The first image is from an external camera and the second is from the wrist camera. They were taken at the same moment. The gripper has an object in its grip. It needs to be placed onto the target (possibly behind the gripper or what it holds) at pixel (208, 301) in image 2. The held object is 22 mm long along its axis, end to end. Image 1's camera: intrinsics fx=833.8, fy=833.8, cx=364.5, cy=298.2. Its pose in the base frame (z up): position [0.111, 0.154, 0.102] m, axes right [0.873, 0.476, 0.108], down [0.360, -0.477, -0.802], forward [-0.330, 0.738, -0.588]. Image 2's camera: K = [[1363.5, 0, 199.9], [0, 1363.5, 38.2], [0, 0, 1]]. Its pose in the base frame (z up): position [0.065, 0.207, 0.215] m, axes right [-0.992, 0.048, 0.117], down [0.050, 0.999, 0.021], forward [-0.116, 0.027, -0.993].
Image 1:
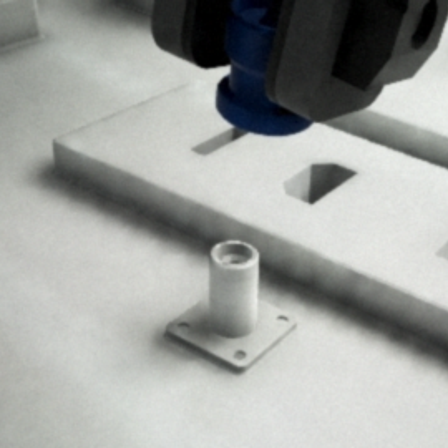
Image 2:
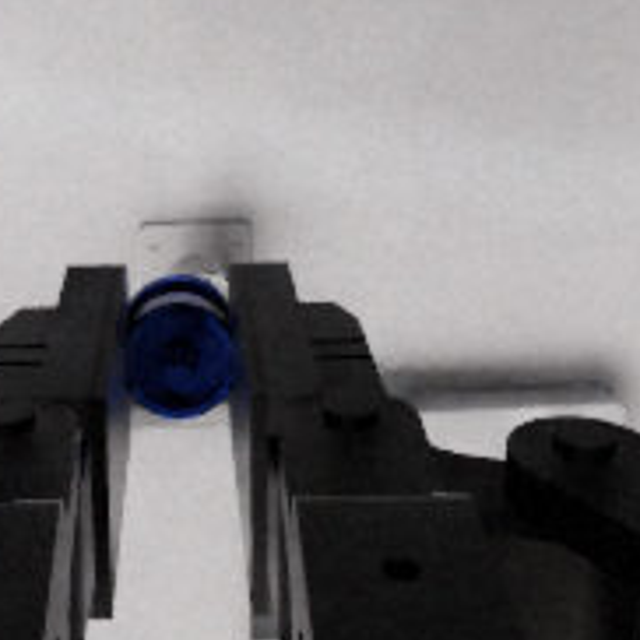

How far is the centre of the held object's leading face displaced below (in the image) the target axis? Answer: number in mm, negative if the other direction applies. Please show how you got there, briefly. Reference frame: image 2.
Leading end at [179, 331], target at [208, 301]
Gap along the axis ≈ 28.5 mm
Pushed straight on, it lands at [158, 284]
Its miss has a component of 17.5 px up in the image
Scale that way ≈ 7.0 px/mm
Offset = 17.5 / 7.0 = 2.5 mm
So: -2.5
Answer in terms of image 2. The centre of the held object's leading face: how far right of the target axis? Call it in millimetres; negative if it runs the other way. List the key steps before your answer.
Leading end at [179, 331], target at [208, 301]
Gap along the axis ≈ 28.5 mm
Pushed straight on, it lands at [158, 284]
Its miss has a component of 49.7 px left
Scale that way ≈ 6.99 px/mm
Offset = 49.7 / 6.99 = 7.1 mm
So: -7.1
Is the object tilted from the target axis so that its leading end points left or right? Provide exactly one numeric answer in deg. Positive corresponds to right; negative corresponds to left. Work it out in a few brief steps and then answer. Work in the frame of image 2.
Leading end at [179, 331]
20 mm back along its center line: [179, 374]
If it were straight, that would be at [198, 375]
The difference has a component of 18.3 px left
At about 9.33 px/mm, that's 18.3 / 9.33 = 2.0 mm
Its rear end leans asin(2.0 / 20) = 6° that way, so its leading end points right
So: 6
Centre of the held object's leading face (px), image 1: [265, 112]
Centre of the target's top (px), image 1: [234, 253]
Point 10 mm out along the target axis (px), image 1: [235, 201]
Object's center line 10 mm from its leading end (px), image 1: [273, 45]
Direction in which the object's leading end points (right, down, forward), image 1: [-0.19, 0.76, 0.63]
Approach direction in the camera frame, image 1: [-0.11, 0.80, 0.59]
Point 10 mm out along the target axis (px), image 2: [217, 316]
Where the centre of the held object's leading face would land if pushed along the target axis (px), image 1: [258, 275]
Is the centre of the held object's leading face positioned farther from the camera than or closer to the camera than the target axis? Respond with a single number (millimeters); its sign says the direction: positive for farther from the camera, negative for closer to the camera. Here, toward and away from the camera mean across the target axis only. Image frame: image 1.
-6.3
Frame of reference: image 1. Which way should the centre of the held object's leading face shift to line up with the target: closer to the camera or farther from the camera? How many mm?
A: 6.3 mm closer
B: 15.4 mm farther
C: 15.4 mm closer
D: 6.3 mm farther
D
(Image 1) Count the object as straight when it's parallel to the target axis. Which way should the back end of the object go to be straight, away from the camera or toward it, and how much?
Away from the camera, 4 degrees.
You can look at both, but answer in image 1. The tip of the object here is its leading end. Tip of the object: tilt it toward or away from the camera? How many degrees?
Toward, 4°
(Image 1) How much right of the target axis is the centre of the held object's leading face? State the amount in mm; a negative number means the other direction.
4.2
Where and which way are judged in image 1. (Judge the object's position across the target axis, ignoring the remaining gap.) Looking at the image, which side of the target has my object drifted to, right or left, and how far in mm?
Right, 4.2 mm
